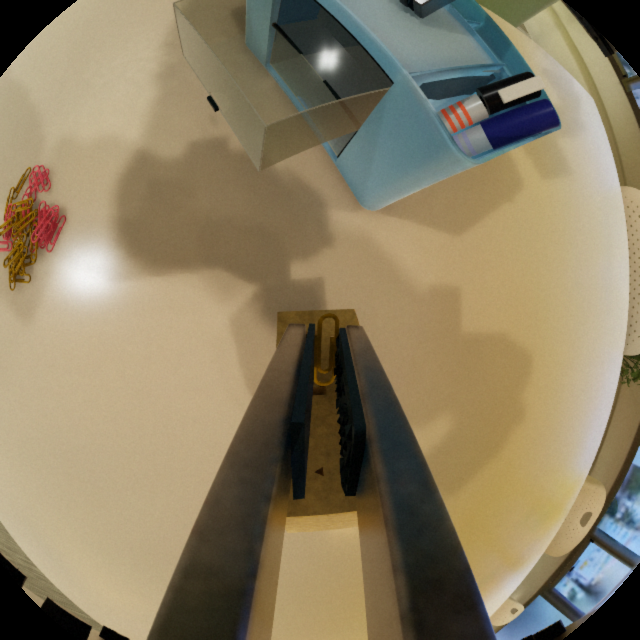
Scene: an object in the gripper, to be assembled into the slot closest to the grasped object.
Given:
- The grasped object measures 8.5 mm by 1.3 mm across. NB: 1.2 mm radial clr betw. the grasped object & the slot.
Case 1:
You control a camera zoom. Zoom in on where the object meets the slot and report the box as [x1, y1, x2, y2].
[260, 300, 380, 420]
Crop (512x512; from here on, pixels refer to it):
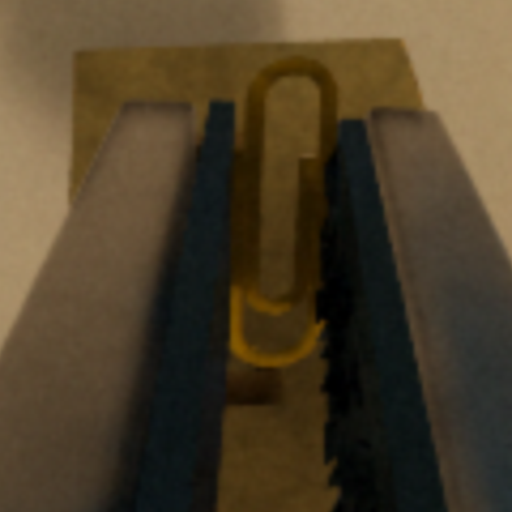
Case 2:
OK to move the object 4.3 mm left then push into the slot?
Not yet. Tilt the object's tail end 11.4 degrees to the near side, pivoting on its leading end. Then make that move, and push it straight in.
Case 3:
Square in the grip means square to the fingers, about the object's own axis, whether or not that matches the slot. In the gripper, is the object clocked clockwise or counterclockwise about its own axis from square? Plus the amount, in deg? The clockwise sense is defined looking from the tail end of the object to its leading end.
8.7 degrees counterclockwise
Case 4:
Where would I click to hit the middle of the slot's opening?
(222, 389)
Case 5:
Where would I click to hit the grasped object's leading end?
(272, 365)
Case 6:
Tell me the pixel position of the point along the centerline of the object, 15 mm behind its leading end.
(278, 222)
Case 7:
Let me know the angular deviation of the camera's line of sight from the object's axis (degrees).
48.2
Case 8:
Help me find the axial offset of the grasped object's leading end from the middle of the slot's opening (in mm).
2.8
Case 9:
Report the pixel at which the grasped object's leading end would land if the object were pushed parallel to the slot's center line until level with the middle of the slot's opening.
(271, 384)
